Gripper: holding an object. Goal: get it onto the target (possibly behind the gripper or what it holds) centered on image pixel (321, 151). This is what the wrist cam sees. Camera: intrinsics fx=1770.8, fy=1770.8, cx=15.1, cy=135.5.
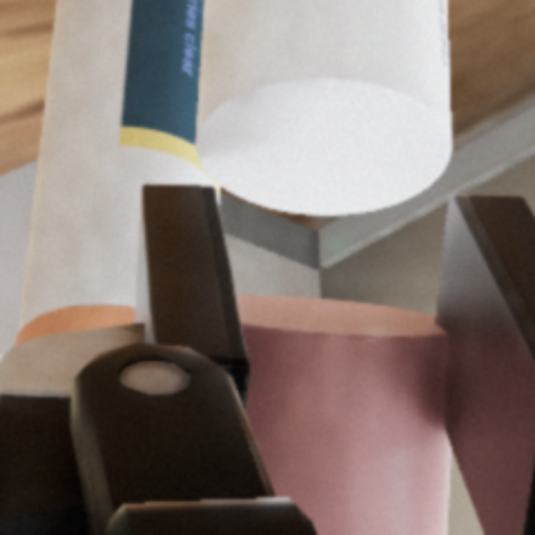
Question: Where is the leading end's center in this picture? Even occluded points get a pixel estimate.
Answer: (316, 313)
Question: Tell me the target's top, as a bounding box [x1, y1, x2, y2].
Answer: [196, 78, 450, 216]
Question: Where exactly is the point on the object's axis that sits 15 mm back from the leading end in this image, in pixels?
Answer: (306, 464)
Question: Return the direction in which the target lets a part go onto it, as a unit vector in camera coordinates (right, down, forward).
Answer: [0.11, -0.83, 0.54]
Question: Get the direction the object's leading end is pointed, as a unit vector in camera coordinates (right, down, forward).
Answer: [0.06, -1.00, -0.04]
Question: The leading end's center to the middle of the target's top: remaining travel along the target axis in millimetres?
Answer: 20.9 mm
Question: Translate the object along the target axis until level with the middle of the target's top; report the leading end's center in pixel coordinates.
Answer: (319, 137)
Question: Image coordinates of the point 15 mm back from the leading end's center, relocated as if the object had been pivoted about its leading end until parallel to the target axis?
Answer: (314, 455)
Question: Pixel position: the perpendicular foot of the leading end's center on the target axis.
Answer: (318, 326)
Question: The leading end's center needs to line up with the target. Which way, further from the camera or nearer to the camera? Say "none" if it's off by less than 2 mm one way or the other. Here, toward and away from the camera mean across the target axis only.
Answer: further
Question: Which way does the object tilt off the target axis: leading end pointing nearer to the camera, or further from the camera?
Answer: nearer
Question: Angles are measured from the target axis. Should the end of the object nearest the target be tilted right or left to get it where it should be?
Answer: left
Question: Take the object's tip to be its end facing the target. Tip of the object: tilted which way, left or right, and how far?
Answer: 3° to the right
